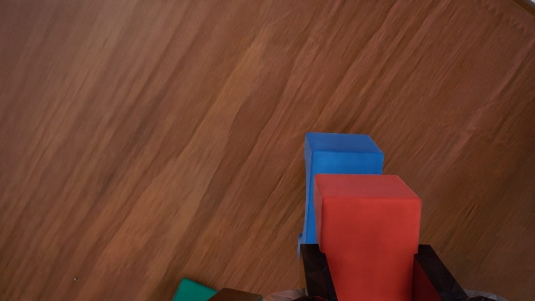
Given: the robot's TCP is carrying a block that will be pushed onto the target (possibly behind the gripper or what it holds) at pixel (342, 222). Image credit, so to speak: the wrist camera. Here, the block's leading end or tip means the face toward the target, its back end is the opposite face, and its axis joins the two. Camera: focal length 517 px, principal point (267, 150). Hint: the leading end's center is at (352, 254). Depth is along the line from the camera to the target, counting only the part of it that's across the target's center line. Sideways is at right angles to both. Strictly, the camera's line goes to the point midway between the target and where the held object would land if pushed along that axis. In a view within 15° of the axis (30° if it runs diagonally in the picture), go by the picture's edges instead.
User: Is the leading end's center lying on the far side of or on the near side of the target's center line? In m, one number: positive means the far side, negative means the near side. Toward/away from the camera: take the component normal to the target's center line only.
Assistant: 0.000
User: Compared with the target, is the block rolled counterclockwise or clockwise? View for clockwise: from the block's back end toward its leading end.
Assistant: counterclockwise
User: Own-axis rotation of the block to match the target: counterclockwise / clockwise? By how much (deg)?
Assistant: clockwise, 2°
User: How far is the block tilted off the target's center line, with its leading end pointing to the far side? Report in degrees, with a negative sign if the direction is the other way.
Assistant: 6
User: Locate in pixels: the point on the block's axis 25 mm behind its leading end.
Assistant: (364, 286)
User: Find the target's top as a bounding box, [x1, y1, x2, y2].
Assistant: [302, 150, 385, 288]
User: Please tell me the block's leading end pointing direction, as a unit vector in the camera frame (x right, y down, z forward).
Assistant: [0.01, -0.20, 0.98]
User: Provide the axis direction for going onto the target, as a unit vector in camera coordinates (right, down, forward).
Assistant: [-0.02, -0.29, 0.96]
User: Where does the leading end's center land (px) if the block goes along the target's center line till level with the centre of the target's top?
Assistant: (340, 223)
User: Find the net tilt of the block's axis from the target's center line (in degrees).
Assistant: 6°
